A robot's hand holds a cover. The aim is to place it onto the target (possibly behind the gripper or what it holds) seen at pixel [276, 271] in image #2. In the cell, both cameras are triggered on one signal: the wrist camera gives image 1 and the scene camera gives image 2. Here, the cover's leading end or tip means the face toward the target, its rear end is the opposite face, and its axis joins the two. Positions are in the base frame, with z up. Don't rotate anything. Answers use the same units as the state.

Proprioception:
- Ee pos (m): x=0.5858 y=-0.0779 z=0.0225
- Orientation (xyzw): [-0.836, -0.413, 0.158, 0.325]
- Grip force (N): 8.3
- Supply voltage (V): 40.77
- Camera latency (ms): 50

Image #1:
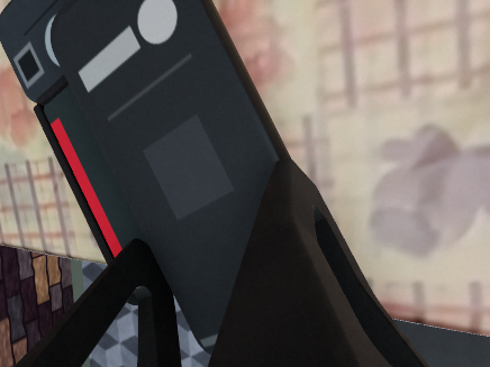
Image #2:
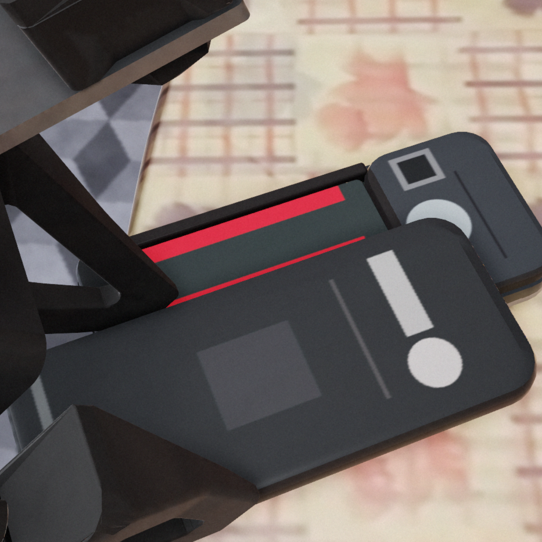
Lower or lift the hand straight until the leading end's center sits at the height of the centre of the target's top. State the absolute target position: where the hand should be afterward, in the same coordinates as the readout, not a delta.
x=0.5858 y=-0.0779 z=0.0199
